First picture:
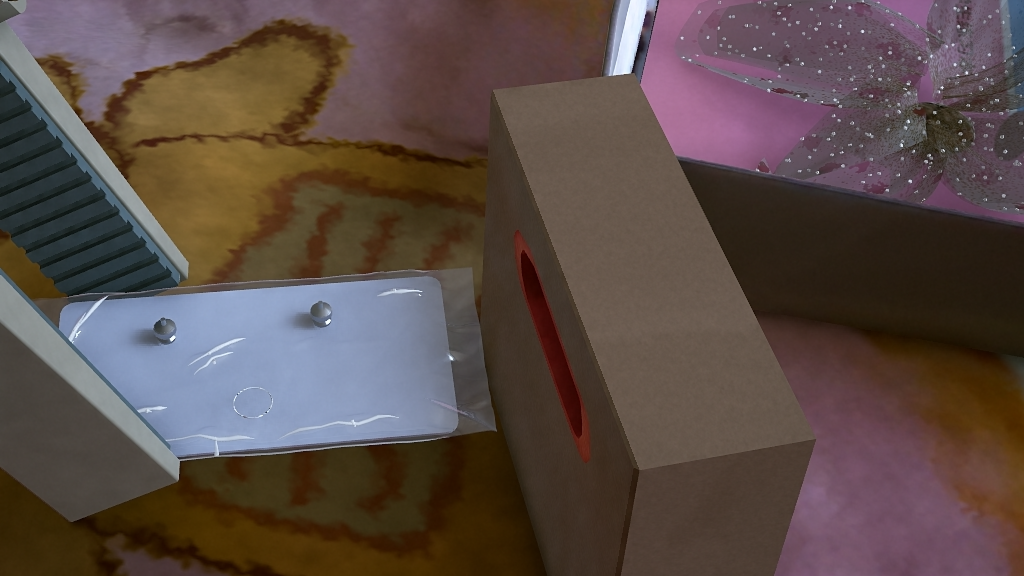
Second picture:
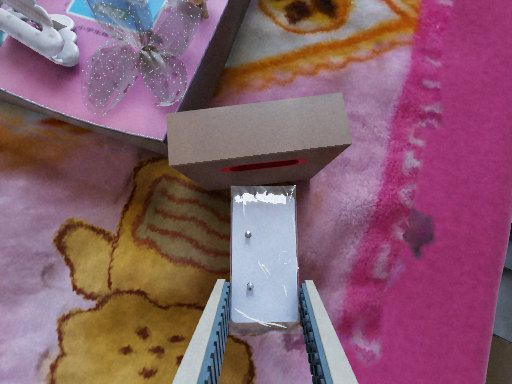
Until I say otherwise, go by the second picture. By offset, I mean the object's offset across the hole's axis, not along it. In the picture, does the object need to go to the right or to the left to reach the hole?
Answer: It needs to go to the right.
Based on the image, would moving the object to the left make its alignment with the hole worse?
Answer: Yes
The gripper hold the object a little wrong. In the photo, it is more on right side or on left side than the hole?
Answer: Left side
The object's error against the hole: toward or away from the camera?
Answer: Away
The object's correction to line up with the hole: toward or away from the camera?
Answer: Toward
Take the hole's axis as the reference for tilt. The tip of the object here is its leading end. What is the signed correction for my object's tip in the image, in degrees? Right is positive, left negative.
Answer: -7°
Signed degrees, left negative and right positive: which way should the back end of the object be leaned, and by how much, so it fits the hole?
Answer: +7°
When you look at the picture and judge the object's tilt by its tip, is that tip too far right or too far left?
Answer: The tip is too far right.
